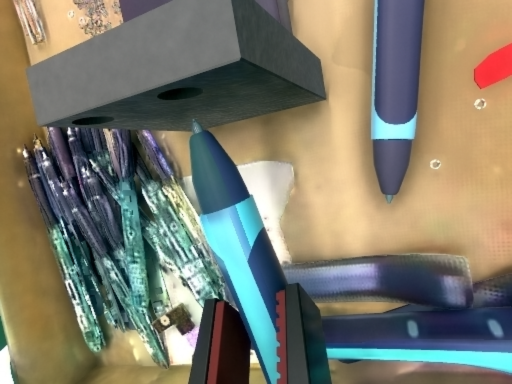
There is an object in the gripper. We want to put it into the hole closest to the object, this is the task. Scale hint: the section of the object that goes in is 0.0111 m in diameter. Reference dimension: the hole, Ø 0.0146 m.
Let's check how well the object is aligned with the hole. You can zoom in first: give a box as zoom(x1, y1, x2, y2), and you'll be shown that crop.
zoom(100, 80, 280, 260)
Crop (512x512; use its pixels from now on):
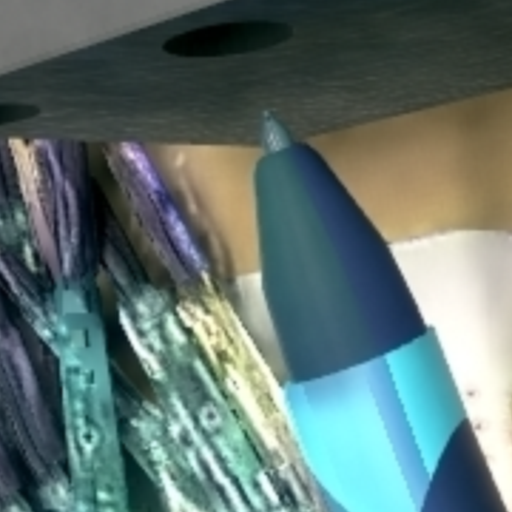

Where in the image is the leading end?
(266, 111)

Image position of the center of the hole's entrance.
(229, 40)

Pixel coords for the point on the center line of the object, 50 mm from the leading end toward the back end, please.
(405, 495)

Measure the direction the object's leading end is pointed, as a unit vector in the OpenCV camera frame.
[-0.33, -0.94, -0.11]

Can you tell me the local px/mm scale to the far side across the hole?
2.2

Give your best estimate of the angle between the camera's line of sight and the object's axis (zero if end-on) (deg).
81°

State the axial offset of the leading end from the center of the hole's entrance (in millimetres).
7 mm

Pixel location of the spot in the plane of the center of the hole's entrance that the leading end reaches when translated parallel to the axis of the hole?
(254, 50)

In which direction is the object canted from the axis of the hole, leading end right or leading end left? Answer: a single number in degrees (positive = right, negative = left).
-10

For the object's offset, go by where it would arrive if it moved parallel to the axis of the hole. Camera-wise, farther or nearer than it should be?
Farther

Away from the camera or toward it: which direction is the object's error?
Away from the camera.
